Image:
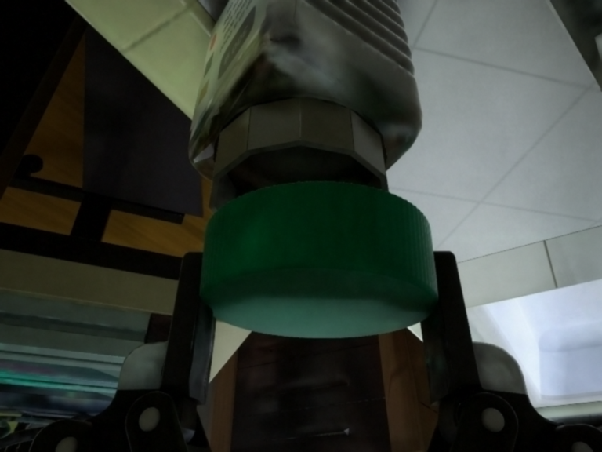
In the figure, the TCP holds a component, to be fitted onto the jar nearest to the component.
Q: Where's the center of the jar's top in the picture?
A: (299, 207)
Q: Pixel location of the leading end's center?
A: (316, 242)
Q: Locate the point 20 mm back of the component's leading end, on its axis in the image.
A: (317, 306)
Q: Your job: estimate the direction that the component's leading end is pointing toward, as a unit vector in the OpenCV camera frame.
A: [0.01, -0.88, 0.48]
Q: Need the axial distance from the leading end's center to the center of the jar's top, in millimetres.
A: 16 mm
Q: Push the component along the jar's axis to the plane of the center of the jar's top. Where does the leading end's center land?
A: (315, 201)
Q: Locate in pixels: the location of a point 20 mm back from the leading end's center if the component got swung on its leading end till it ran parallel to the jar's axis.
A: (318, 303)
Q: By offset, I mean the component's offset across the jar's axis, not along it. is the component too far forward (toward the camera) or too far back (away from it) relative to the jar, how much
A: too far forward, 3 mm
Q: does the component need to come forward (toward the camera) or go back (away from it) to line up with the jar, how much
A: back, 3 mm
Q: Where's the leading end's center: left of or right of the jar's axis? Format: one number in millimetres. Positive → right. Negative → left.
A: +5
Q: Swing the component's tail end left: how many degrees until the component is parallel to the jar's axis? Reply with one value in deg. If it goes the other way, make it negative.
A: -1
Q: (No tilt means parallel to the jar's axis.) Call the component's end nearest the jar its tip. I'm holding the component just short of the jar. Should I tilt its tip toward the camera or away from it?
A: Away from the camera.
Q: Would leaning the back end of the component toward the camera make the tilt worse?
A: No
